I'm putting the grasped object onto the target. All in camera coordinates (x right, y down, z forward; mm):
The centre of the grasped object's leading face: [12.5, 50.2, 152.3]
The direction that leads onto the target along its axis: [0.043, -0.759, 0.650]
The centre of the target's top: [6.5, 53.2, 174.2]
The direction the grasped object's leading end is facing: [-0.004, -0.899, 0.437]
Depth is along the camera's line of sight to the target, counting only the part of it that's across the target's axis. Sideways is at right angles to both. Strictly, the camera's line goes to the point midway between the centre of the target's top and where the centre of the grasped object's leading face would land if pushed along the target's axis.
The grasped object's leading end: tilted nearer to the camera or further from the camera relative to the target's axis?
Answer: Nearer
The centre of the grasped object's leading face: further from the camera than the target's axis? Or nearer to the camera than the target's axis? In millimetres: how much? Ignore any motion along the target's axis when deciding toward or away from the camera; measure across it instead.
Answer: 18.2 mm nearer
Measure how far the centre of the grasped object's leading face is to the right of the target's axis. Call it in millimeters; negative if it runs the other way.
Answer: 7.2
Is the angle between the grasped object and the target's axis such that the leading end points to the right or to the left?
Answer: Left
